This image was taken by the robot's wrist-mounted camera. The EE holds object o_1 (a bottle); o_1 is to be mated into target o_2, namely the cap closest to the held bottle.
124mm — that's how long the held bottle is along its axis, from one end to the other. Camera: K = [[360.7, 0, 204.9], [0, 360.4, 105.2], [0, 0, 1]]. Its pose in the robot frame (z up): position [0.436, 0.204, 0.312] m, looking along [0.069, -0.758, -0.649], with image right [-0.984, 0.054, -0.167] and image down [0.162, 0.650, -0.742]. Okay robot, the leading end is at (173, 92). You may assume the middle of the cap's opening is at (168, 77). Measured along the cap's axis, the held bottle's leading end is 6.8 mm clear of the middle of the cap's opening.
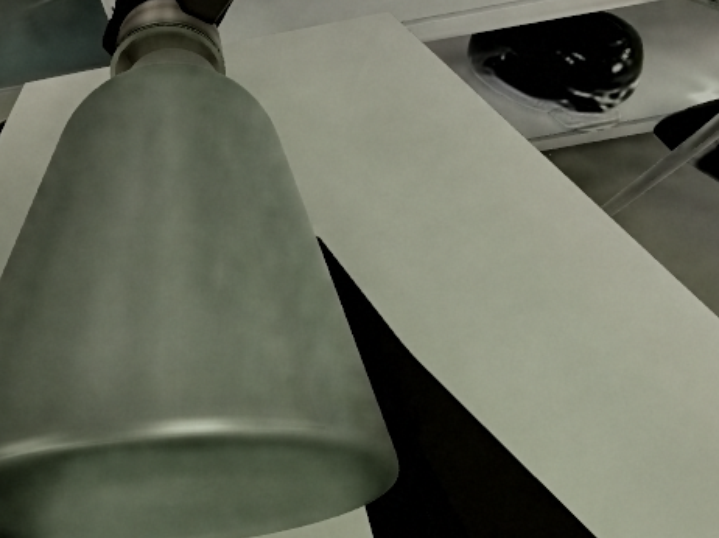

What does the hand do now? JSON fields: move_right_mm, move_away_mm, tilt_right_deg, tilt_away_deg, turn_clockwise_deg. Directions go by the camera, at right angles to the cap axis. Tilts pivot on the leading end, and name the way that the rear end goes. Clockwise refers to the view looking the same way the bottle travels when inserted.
{"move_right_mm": -2.3, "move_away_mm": -2.9, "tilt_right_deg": 0, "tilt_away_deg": 7, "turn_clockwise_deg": 0}
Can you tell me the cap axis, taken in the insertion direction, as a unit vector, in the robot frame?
[0.00, -1.00, 0.00]
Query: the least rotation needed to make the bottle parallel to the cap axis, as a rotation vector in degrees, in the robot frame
[-7, 0, -2]
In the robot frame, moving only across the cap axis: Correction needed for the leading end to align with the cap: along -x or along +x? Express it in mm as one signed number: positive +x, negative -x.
1.5
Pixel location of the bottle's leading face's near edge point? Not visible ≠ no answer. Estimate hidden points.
(174, 48)
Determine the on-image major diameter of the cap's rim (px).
106
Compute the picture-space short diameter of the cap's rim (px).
85
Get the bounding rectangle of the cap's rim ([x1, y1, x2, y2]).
[114, 30, 221, 116]
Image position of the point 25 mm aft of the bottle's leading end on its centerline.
(172, 126)
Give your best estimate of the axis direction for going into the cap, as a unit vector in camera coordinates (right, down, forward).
[-0.05, -0.65, 0.76]
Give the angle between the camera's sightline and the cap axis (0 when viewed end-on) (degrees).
36.2
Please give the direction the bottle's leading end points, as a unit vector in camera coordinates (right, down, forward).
[-0.07, -0.56, 0.83]
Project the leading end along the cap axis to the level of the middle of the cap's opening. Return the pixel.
(173, 82)
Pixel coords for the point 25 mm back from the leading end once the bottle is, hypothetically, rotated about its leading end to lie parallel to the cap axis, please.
(172, 132)
